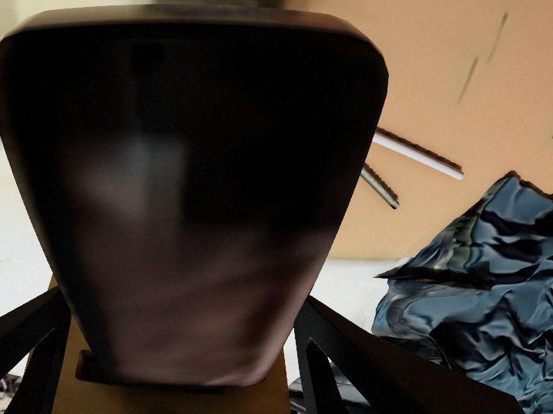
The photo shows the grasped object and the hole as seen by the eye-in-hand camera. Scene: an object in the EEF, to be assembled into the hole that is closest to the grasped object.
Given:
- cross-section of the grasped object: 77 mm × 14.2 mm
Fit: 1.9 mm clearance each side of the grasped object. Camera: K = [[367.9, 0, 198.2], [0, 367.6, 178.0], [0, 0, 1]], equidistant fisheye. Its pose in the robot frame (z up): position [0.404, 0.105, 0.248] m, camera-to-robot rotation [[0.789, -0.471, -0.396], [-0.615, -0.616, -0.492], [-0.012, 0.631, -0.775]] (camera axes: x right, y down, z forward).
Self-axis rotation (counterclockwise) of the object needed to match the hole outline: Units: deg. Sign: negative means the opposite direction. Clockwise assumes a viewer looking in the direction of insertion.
-1
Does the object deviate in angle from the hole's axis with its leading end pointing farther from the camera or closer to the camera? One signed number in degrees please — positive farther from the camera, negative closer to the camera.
2
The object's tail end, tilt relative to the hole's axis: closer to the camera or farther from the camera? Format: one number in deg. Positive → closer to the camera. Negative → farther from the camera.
2
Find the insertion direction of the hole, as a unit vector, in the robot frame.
[-0.73, -0.68, 0.00]
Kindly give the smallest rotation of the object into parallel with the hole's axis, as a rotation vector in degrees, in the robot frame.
[-1, 1, -8]
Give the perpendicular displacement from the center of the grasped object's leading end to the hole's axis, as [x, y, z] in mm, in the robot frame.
[-10.9, 11.7, -2.0]
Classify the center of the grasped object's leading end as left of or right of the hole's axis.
right
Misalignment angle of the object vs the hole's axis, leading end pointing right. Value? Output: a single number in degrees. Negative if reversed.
7
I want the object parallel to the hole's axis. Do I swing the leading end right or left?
left
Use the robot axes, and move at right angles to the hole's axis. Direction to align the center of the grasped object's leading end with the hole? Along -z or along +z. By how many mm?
2 mm -z
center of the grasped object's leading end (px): [185, 376]
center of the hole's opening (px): [153, 374]
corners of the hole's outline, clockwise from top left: [80, 348], [229, 364], [230, 394], [74, 378]
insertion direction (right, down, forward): [-0.16, 0.76, 0.62]
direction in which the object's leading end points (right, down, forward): [-0.03, 0.77, 0.64]
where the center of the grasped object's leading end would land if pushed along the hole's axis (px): [184, 380]
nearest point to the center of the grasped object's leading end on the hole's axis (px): [154, 370]
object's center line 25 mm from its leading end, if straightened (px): [193, 358]
